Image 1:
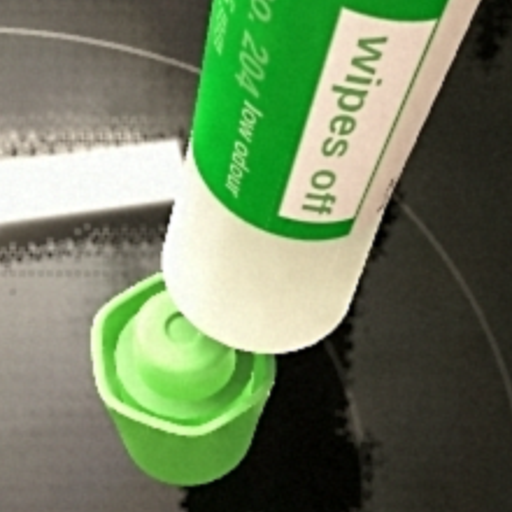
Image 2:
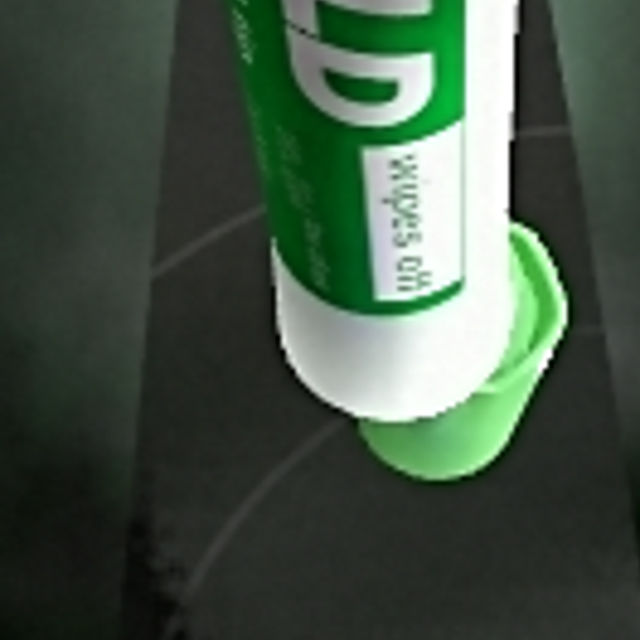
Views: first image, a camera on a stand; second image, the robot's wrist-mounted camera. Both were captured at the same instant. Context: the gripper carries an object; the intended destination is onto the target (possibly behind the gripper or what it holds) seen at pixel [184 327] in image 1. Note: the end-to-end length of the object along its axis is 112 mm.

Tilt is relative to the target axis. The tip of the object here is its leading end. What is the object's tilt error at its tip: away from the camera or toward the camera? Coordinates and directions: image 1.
The tip is off by 3° toward the camera.
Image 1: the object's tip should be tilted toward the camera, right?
no
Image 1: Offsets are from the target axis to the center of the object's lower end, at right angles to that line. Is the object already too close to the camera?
No
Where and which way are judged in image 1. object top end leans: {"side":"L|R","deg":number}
{"side":"R","deg":6}
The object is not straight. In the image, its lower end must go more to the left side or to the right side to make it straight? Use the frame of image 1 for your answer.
right
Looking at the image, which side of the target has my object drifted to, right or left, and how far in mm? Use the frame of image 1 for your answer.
Right, 7 mm
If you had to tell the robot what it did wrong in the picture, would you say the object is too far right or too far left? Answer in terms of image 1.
I'd say it's too far right.
